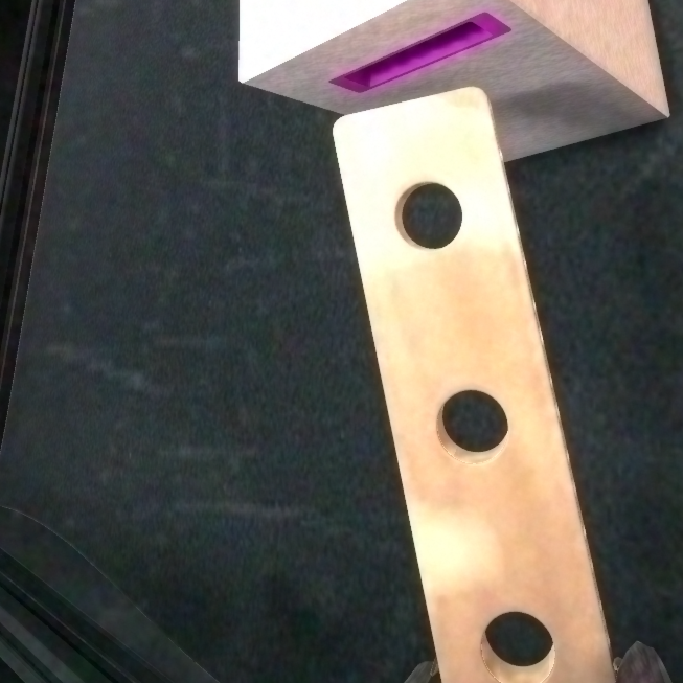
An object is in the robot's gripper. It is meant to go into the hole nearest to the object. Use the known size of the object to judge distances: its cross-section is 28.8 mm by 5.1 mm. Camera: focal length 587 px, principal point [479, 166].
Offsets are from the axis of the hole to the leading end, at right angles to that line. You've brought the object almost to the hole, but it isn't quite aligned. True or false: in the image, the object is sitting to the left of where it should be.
True
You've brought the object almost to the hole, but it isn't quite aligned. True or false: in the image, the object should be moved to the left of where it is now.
False
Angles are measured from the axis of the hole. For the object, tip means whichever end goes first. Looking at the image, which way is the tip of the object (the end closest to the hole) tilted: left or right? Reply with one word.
left
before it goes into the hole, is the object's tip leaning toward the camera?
yes
